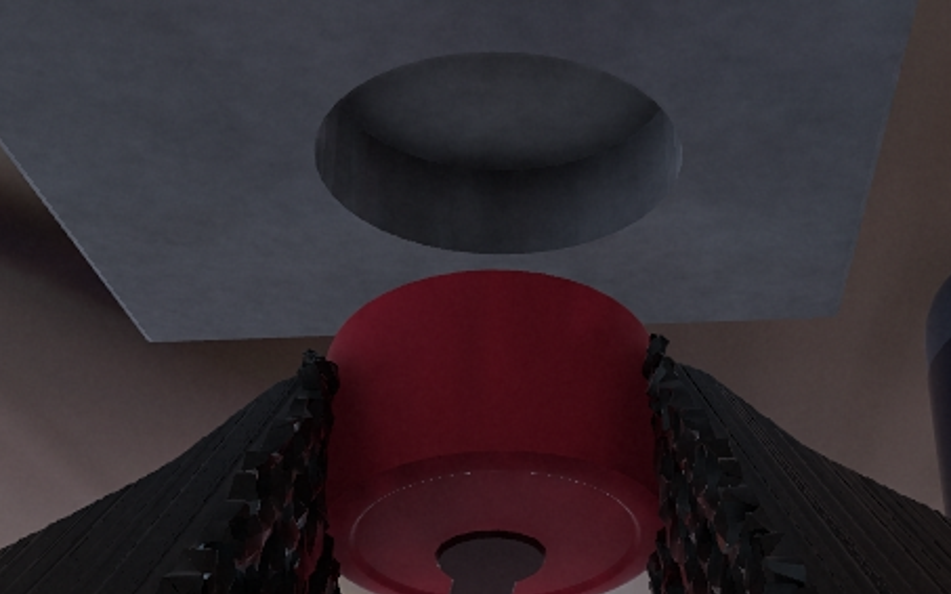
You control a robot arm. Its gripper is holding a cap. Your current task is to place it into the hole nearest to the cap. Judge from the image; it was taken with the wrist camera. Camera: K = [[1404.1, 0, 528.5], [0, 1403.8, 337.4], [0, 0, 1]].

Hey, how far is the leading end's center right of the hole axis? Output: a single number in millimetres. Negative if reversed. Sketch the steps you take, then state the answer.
Leading end at (491,368), hole at (498,164)
Gap along the axis ≈ 23.1 mm
Pushed straight in, it lands at (494,167)
Its miss has a component of 4.1 px left
Scale that way ≈ 9.63 px/mm
Offset = 4.1 / 9.63 = 0.4 mm
=> -0.4
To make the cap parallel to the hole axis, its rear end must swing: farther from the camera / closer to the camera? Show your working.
Leading end at (491,368)
10 mm back along its center line: (493,457)
If it were straight, that would be at (490,465)
The difference has a component of 6.3 px closer to the camera
At about 3.83 px/mm, that's 6.3 / 3.83 = 1.6 mm
Its rear end leans asin(1.6 / 10) = 9° that way, so its leading end points farther from the camera
=> farther
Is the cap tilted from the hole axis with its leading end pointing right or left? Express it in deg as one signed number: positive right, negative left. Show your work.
Leading end at (491,368)
10 mm back along its center line: (493,457)
If it were straight, that would be at (490,465)
The difference has a component of 2.9 px right
At about 10.73 px/mm, that's 2.9 / 10.73 = 0.3 mm
Its rear end leans asin(0.3 / 10) = 2° that way, so its leading end points left
=> -2
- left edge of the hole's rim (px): (315,162)
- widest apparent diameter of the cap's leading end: 330 px
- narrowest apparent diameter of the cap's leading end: 186 px
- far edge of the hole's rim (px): (497,254)
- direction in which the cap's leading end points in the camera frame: [-0.03, -0.82, 0.58]
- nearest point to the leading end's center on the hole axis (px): (496,366)
